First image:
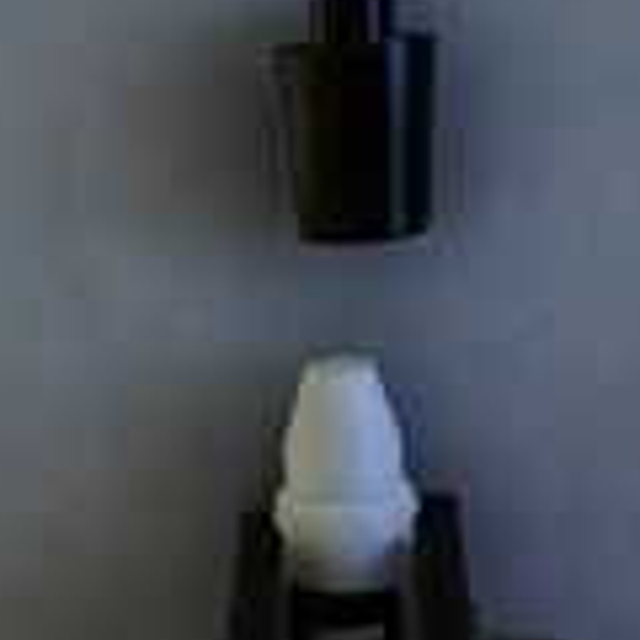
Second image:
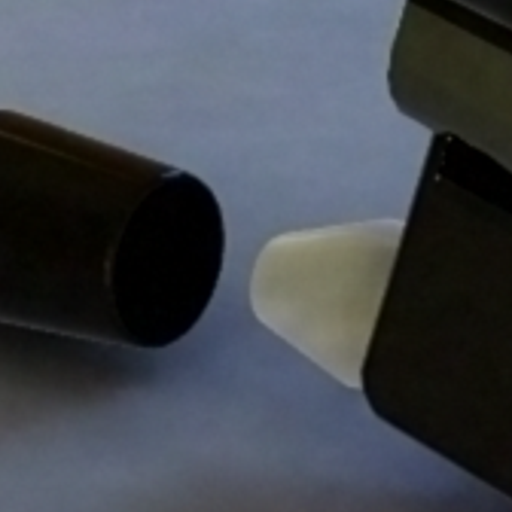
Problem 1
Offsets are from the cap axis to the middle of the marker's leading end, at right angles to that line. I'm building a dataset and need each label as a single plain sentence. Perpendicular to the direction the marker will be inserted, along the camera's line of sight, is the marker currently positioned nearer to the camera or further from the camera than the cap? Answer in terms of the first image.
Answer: It is positioned nearer to the camera.
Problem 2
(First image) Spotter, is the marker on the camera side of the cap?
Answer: Yes
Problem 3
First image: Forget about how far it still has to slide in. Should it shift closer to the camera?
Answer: No
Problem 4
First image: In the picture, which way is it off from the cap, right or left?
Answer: left
